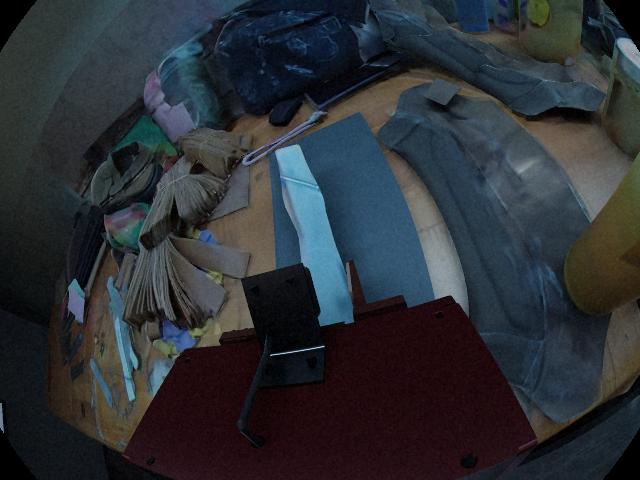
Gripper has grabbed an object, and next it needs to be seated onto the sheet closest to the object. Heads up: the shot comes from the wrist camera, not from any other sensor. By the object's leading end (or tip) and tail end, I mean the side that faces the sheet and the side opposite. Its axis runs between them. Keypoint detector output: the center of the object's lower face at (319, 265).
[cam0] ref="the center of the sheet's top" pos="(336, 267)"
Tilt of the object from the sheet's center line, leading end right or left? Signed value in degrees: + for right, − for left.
-10
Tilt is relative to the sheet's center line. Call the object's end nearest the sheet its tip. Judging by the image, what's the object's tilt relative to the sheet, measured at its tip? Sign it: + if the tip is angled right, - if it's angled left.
-10°
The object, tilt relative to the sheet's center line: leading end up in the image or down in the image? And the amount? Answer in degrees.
up, 10°
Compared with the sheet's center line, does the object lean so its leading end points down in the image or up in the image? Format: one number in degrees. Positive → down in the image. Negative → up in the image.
-10
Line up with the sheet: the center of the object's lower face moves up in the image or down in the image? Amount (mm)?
up, 6.8 mm
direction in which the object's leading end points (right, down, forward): [0.25, 0.29, 0.92]
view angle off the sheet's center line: 29°
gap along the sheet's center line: 25.2 mm
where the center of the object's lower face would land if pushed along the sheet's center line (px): (331, 275)
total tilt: 14°
